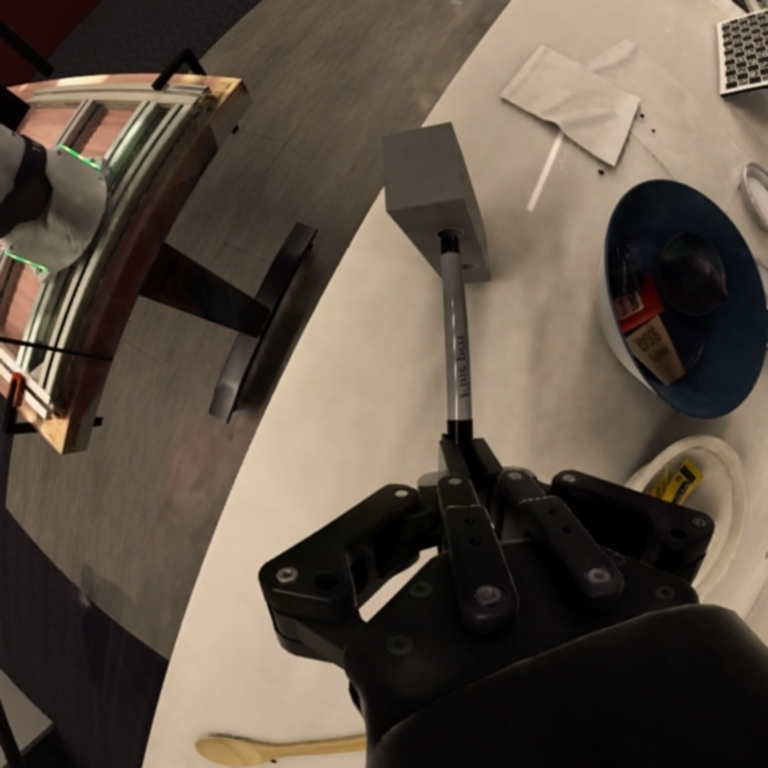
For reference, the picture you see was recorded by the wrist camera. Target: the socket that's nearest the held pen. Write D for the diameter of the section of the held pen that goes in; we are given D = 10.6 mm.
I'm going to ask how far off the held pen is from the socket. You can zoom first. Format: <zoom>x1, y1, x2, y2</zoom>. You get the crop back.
<zoom>400, 200, 530, 330</zoom>
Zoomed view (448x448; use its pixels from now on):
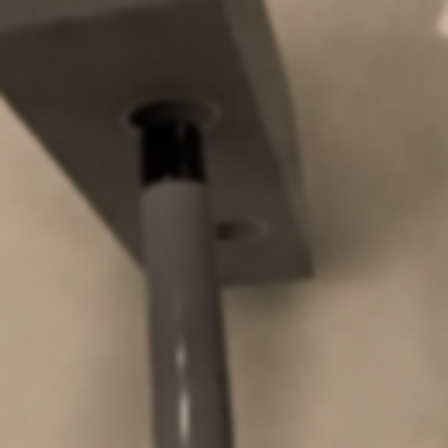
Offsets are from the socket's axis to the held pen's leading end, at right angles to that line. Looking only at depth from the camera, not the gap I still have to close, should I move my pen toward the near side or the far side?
Toward the far side.
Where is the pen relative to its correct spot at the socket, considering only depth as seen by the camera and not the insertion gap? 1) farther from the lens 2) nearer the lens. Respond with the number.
2
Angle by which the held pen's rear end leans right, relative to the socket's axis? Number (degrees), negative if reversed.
-1
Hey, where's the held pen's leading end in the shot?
(170, 130)
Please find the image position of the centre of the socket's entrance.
(171, 116)
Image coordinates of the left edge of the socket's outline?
(126, 120)
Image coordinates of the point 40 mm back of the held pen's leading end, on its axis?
(191, 407)
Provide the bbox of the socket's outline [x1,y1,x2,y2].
[127, 98, 215, 133]
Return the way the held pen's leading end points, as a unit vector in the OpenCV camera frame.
[-0.03, -1.00, 0.03]
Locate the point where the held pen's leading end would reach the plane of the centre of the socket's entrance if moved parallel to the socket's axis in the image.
(168, 110)
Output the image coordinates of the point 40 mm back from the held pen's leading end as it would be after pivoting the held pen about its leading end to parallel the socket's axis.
(195, 407)
